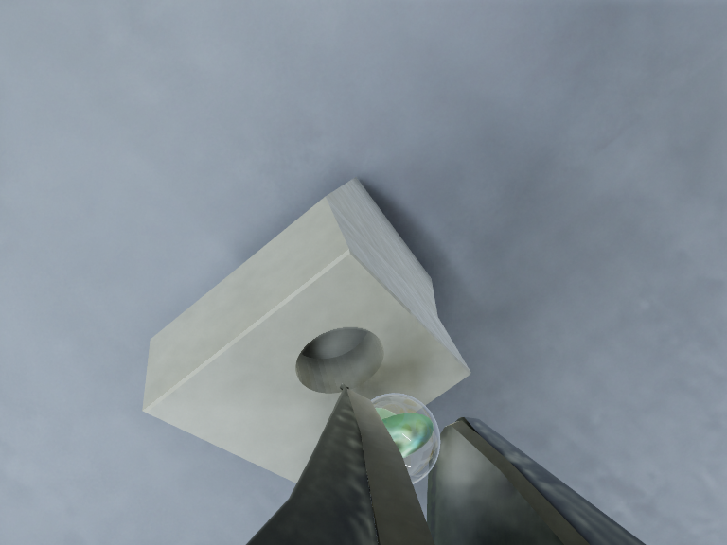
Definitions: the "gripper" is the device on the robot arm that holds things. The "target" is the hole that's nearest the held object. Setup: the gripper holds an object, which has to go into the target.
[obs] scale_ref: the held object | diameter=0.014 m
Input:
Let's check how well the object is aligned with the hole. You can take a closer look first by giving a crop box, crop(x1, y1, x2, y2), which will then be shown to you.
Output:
crop(240, 290, 470, 520)
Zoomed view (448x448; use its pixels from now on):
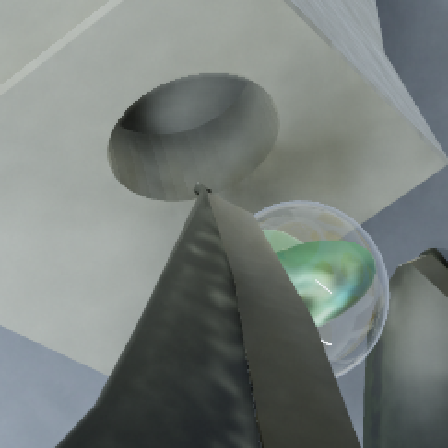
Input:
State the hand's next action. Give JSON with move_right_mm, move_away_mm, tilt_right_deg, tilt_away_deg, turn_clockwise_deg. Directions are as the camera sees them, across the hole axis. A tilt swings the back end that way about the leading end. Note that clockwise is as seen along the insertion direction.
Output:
{"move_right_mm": -4.2, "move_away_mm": -7.9, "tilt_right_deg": 1, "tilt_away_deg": -3, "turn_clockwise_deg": 0}
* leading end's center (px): [276, 219]
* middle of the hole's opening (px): [195, 140]
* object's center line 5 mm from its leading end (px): [294, 269]
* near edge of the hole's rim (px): [172, 80]
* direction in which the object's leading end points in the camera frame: [-0.26, -0.62, 0.74]
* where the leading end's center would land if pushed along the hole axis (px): [261, 180]
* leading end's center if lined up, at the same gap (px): [208, 180]
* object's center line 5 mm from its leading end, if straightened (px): [294, 266]
